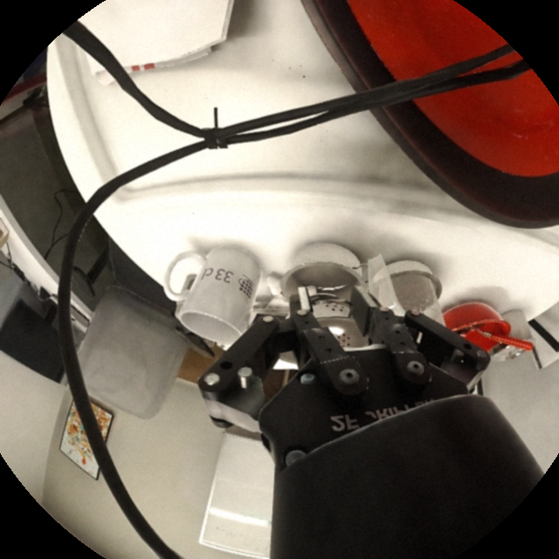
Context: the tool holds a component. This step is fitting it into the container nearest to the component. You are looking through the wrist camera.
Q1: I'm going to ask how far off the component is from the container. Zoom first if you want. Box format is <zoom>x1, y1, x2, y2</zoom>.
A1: <zoom>260, 220, 410, 370</zoom>
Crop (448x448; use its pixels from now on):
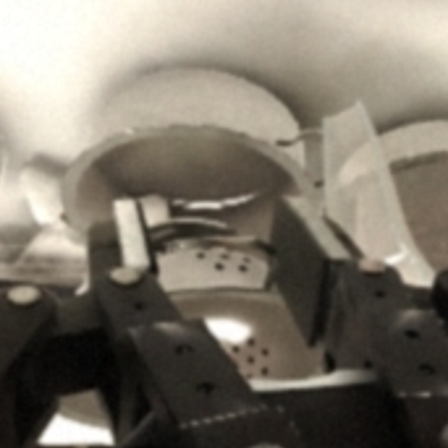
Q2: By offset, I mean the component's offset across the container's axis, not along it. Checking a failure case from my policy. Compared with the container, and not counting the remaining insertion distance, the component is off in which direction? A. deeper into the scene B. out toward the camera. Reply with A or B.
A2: B
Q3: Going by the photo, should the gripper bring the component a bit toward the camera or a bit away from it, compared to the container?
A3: A bit away from the camera, 12.4 mm.
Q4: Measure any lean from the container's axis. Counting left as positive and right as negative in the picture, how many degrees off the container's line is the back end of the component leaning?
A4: -11°
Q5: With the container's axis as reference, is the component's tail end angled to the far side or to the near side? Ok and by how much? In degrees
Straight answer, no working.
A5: near side, 3°
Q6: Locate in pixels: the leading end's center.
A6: (173, 269)
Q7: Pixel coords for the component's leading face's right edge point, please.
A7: (253, 264)
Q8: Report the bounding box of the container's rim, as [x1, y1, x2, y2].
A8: [73, 135, 306, 274]
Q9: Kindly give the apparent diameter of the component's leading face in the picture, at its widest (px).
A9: 164 px
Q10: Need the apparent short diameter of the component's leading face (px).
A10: 91 px
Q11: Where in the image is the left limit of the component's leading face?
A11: (90, 274)
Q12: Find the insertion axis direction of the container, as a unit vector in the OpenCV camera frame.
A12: [0.19, -0.78, 0.60]
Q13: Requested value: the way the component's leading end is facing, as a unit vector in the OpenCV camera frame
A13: [0.00, -0.74, 0.67]
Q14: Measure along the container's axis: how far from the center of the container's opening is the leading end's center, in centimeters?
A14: 3.28 cm
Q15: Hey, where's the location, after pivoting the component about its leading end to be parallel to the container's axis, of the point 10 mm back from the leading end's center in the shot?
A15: (170, 295)
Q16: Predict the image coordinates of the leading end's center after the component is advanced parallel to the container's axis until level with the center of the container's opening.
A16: (180, 194)
